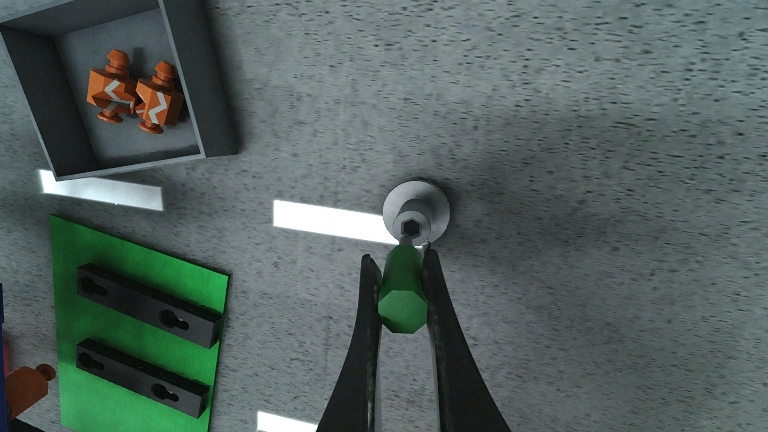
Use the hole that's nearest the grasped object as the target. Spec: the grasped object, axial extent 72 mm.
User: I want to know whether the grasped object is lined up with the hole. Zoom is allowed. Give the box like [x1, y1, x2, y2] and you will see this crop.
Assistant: [350, 190, 450, 290]
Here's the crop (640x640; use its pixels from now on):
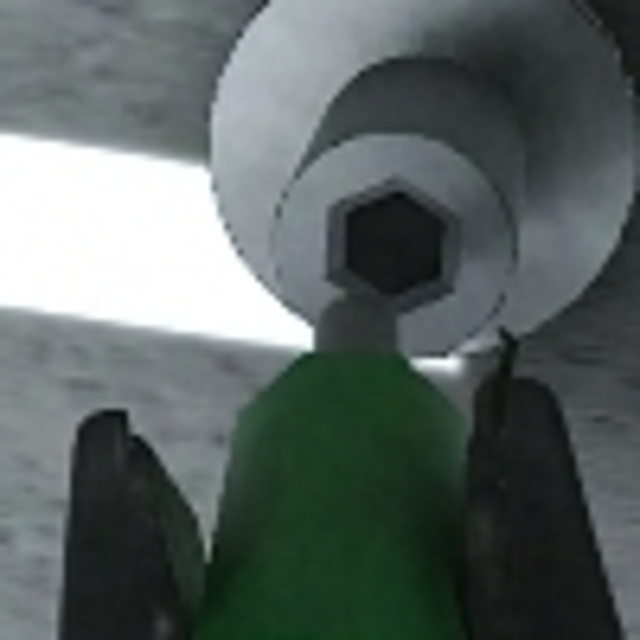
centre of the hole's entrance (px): x=393, y=249
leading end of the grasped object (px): x=358, y=306
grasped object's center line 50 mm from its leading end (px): x=346, y=580
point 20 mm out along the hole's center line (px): x=372, y=322
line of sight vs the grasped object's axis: 19°
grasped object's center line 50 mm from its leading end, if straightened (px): x=276, y=568
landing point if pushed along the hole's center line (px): x=371, y=266

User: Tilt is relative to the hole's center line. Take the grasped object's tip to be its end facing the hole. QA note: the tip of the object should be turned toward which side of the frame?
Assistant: Right

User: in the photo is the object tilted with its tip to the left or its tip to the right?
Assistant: left

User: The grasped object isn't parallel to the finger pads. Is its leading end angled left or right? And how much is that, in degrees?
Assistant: 0°

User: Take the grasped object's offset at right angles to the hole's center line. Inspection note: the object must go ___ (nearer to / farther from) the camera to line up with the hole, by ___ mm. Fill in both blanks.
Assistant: Nearer to, 2.2 mm

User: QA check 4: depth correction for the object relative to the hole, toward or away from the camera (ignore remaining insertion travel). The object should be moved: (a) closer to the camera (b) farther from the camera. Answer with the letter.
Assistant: a

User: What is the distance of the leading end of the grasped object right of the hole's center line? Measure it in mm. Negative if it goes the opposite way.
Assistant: -1.5

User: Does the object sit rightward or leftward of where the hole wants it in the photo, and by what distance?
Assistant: Leftward, 1.5 mm
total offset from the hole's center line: 2.6 mm
